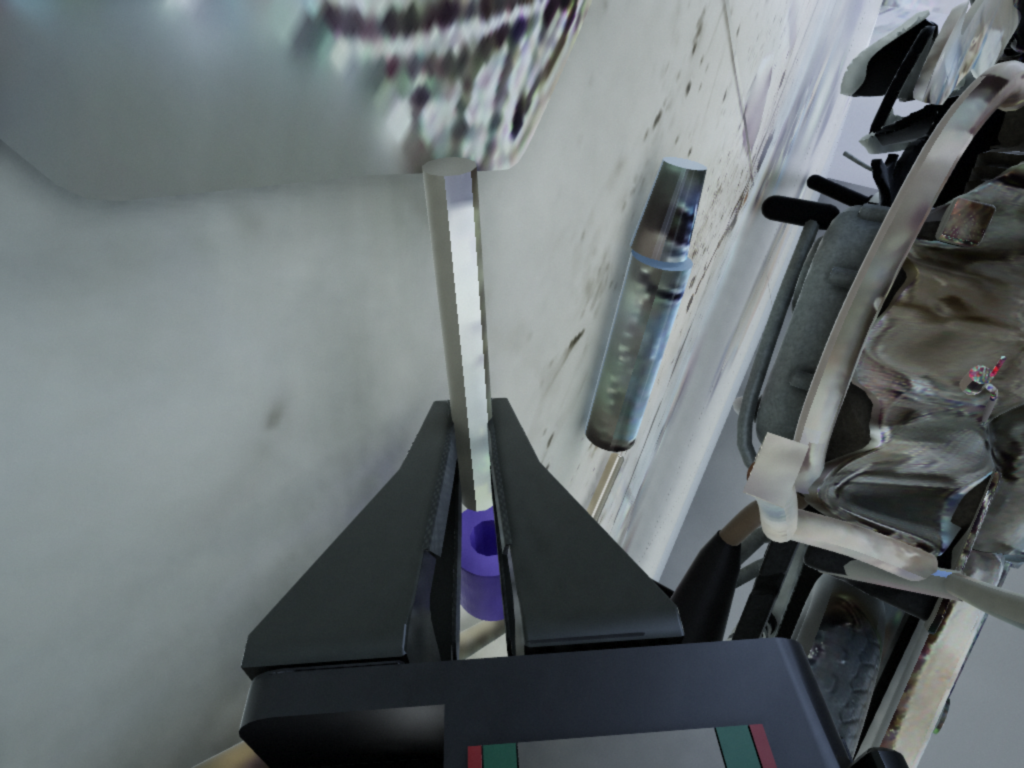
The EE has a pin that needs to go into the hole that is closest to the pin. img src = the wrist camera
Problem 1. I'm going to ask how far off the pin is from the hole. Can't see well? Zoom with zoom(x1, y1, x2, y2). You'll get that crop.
zoom(350, 360, 590, 600)
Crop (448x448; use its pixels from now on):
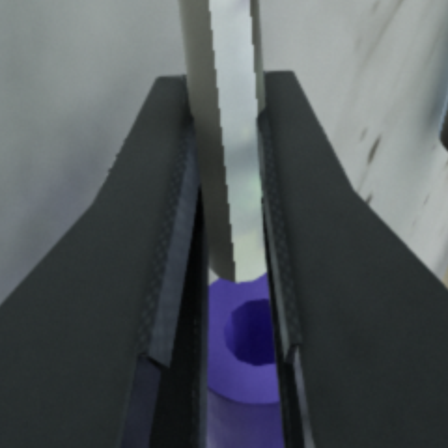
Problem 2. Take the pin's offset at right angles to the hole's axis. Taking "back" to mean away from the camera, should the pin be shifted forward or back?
forward
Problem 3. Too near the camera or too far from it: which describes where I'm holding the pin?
Too far from it.
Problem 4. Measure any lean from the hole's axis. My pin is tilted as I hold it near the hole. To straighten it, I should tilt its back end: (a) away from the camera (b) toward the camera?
b
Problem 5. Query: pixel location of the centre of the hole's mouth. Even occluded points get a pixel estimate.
[260, 331]
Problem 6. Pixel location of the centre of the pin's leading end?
[241, 255]
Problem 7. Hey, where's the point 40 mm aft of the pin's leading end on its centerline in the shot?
[219, 23]
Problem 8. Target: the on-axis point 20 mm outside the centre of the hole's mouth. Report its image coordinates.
[256, 255]
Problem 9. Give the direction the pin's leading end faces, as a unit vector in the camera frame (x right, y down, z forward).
[0.03, 0.78, 0.63]
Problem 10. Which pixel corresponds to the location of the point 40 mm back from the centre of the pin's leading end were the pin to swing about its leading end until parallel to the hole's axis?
[224, 55]
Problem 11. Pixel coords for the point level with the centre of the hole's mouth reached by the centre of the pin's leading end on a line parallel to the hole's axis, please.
[245, 317]
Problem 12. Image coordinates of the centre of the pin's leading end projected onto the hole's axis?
[257, 270]
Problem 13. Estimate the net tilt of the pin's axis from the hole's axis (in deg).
8°
